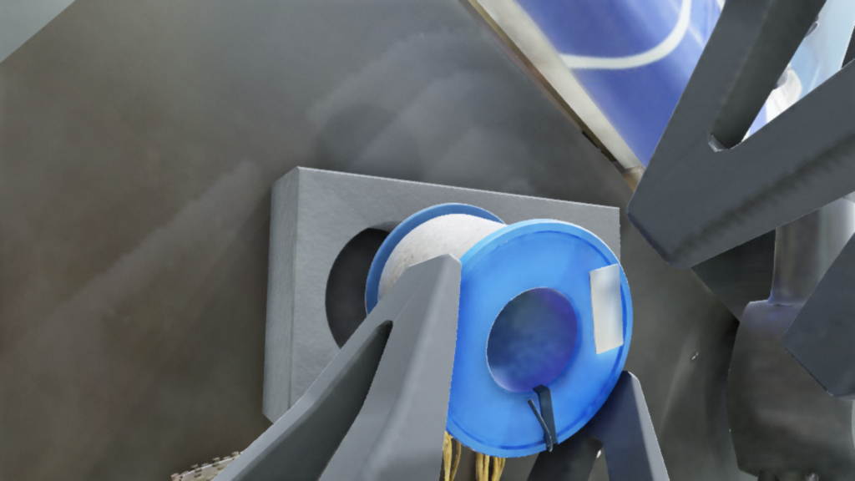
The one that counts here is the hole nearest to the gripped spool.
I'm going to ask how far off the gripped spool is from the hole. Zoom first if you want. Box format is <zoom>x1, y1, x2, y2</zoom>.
<zoom>260, 80, 660, 480</zoom>
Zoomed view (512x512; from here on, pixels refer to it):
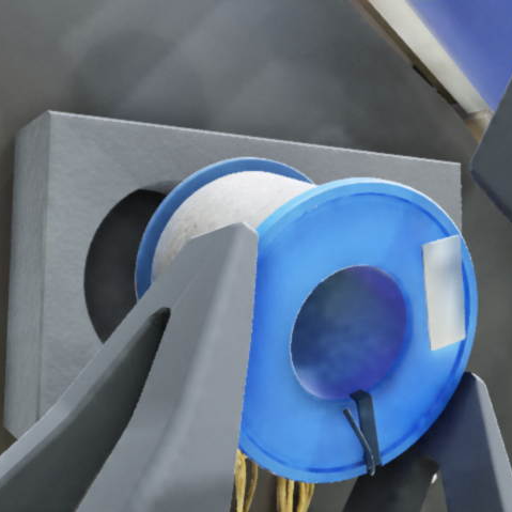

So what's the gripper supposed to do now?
Swing the gripped spool's rear end 14.4° toward the top of the picture and 5.5° away from the viewer, pivoting on its leading end. Shift the gripped spool 2.9 mm toward the bottom of the picture and 4.1 mm away from the viewer. Then guide it straight in.
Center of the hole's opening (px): [179, 279]
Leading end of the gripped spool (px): [242, 268]
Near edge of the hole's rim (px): [83, 276]
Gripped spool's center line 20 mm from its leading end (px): [288, 296]
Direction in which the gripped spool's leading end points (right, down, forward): [-0.39, -0.17, 0.91]
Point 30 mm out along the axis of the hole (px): [240, 281]

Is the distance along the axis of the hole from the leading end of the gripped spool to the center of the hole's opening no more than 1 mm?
No
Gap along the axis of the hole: 37.3 mm
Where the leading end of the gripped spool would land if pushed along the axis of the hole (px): [166, 267]
